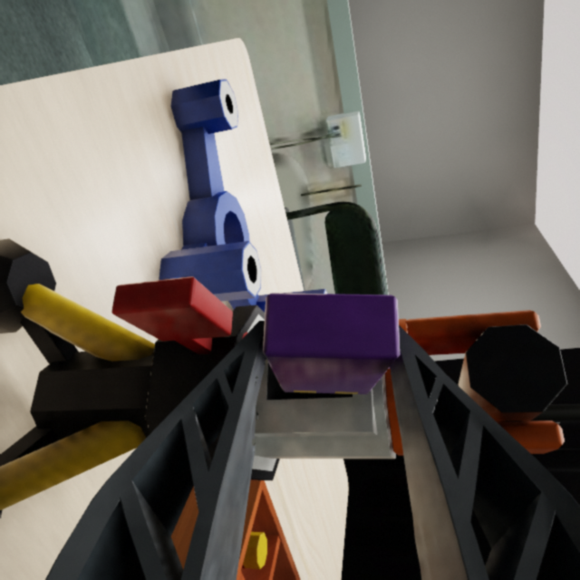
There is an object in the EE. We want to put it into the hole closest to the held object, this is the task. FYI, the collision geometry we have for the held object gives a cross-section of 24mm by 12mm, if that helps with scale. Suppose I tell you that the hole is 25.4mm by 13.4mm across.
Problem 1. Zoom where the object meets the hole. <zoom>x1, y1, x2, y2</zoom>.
<zoom>200, 190, 480, 470</zoom>
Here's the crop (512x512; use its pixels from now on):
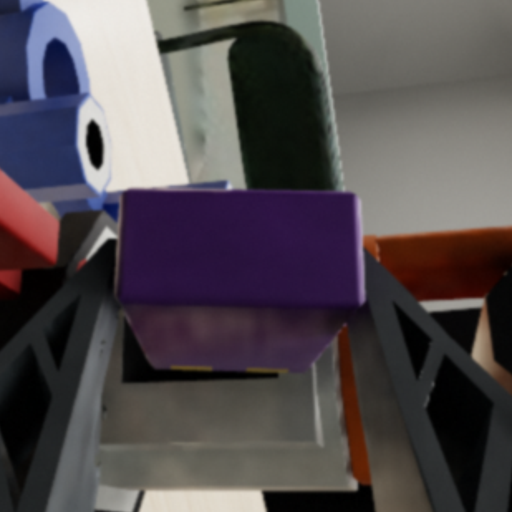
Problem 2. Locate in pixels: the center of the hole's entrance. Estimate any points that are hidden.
(197, 338)
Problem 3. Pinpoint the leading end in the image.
(229, 331)
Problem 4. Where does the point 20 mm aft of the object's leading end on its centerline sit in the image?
(232, 305)
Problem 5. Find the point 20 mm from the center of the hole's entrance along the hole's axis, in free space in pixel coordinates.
(162, 307)
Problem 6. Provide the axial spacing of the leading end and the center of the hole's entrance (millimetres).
5
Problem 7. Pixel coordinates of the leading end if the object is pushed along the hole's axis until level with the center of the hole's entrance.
(235, 338)
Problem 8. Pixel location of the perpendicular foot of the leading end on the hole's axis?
(190, 331)
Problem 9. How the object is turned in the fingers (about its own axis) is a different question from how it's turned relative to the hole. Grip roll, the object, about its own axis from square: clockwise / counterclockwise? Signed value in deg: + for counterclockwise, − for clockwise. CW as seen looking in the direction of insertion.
0
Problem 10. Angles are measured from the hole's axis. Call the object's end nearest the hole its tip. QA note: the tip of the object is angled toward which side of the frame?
Left
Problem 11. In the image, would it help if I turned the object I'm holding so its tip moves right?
Yes
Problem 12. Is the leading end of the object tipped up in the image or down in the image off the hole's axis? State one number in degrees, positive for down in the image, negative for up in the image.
-3
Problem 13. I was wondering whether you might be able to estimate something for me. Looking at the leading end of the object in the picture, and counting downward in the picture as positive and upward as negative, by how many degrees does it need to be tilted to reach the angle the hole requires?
+3°
